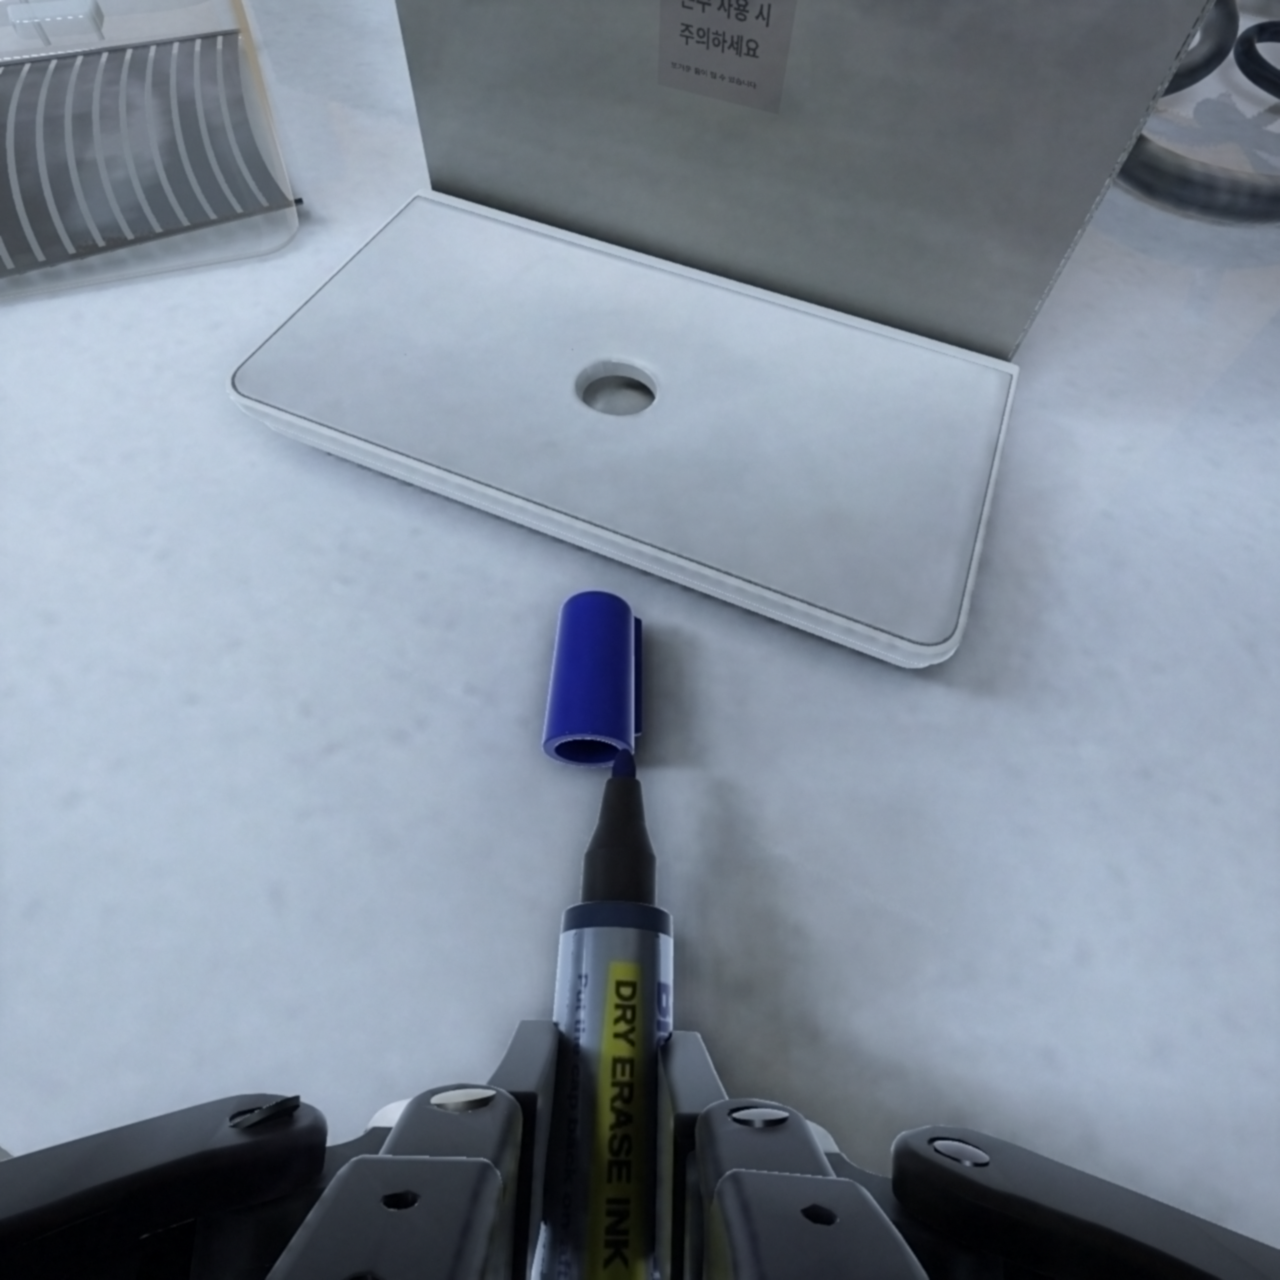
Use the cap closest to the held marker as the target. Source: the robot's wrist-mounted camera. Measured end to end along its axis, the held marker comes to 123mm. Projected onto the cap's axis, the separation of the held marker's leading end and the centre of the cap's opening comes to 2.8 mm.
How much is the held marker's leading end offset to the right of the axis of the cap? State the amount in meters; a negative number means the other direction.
0.0072
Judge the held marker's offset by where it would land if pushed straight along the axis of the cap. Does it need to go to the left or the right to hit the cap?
left
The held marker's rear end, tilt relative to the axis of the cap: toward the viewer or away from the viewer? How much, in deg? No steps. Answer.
Toward, 3 degrees
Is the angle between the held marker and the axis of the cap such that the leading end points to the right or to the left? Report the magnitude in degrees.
0 degrees
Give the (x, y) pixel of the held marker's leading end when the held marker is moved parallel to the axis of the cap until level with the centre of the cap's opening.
[625, 735]
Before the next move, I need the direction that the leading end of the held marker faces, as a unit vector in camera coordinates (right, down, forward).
[0.03, -0.84, 0.54]
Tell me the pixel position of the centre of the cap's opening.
[587, 751]
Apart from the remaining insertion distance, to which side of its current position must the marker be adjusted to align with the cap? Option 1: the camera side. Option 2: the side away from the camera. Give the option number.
2
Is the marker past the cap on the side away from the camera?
No
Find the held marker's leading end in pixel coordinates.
[624, 748]
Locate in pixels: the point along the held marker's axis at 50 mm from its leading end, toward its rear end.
[611, 1047]
